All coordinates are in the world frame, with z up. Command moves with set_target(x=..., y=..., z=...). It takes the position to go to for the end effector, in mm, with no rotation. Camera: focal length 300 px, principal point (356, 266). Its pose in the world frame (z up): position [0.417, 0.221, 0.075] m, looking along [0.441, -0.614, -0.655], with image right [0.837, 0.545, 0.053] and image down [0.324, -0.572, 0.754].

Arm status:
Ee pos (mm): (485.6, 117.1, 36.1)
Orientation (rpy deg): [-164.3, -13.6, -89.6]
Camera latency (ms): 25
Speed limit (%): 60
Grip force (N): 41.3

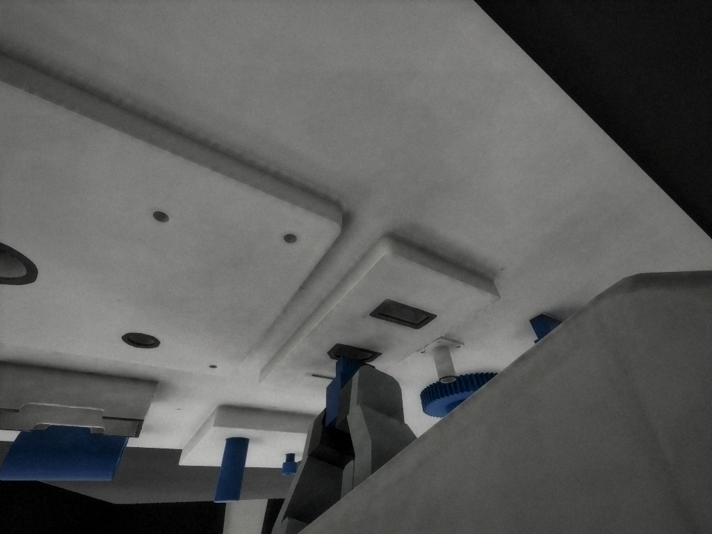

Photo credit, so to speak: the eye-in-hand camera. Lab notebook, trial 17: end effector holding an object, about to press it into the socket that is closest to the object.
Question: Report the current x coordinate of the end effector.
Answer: 485.6
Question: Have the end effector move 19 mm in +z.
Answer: set_target(x=485.6, y=117.1, z=55.1)
